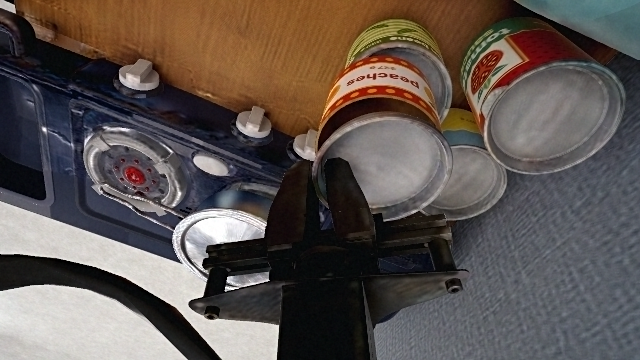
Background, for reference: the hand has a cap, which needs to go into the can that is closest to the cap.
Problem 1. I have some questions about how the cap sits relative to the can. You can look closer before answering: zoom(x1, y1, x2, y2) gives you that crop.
zoom(220, 50, 440, 270)
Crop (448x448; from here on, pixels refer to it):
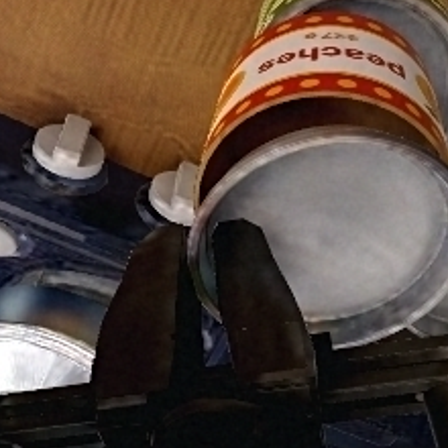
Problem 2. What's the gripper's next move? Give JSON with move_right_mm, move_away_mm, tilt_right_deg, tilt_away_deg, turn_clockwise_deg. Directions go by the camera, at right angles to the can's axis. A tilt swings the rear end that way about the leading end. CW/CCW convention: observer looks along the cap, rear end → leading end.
{"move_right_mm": -0.6, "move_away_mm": -0.2, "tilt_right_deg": -9, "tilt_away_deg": -5, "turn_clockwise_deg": 0}
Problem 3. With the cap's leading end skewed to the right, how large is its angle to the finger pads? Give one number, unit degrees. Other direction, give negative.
-1.7
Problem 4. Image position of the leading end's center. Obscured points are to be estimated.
x=323, y=231
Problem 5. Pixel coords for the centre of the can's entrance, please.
x=321, y=210
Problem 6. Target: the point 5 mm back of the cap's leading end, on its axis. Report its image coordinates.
x=327, y=245
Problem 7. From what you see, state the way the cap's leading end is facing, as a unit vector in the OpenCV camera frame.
[-0.04, -0.66, 0.75]
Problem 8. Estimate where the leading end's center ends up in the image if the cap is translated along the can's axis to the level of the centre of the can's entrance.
x=324, y=211
